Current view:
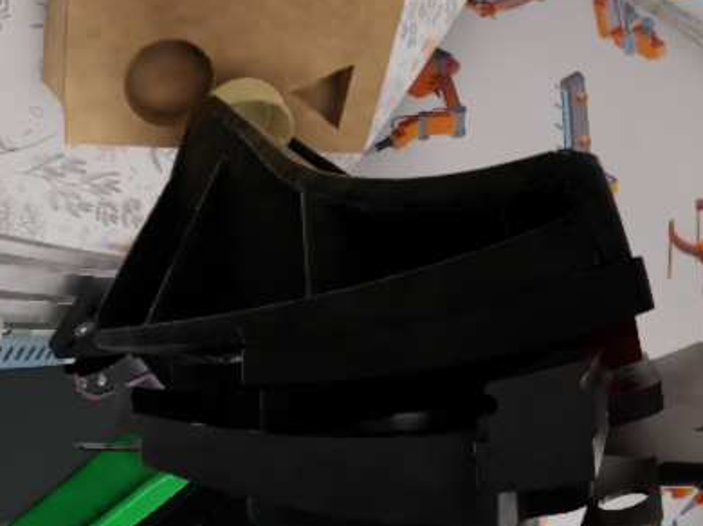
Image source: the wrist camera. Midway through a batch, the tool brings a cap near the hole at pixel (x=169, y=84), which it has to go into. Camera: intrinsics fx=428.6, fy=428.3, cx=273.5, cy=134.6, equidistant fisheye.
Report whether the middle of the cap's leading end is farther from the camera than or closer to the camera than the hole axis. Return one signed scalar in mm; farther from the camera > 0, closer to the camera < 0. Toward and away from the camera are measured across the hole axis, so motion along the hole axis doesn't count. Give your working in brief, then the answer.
Leading end at (239, 112), hole at (169, 84)
Gap along the axis ≈ 4.9 mm
Pushed straight in, it lands at (237, 107)
Its miss has a component of 44.5 px farther from the camera
Scale that way ≈ 2.64 px/mm
Offset = 44.5 / 2.64 = 16.9 mm
=> 16.9

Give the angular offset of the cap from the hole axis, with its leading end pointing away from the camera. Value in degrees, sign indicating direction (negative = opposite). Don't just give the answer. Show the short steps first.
If it were straight, the cap would be seen about 26° from end-on
It's seen about 38° from end-on
Its back end leans 38 - 26 = 12° farther from the camera, so its leading end points closer to the camera
=> -12

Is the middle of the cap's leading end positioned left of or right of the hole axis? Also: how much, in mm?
19.5 mm right
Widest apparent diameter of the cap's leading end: 84 px
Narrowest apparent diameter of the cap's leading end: 66 px
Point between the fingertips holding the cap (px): (258, 111)
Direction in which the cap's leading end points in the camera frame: [-0.32, -0.60, 0.73]
